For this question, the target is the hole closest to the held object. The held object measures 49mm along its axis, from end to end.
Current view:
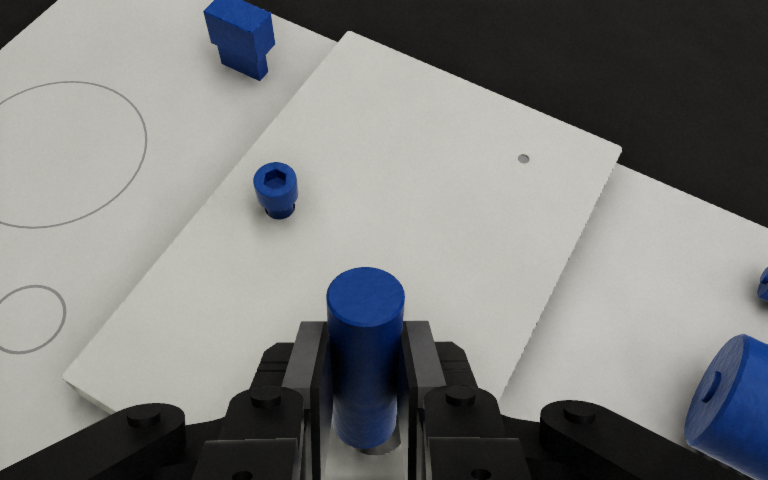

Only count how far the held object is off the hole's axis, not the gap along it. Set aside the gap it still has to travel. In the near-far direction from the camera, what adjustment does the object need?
Move it farther from the camera.

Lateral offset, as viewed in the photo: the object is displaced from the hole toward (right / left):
Left

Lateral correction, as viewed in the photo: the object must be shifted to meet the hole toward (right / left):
Right

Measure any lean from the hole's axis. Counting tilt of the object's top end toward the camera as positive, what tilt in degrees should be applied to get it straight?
15°

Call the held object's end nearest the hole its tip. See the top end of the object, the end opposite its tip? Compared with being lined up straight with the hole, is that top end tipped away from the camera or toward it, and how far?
Away from the camera, 15 degrees.

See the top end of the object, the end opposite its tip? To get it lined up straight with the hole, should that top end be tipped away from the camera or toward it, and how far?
Toward the camera, 15 degrees.
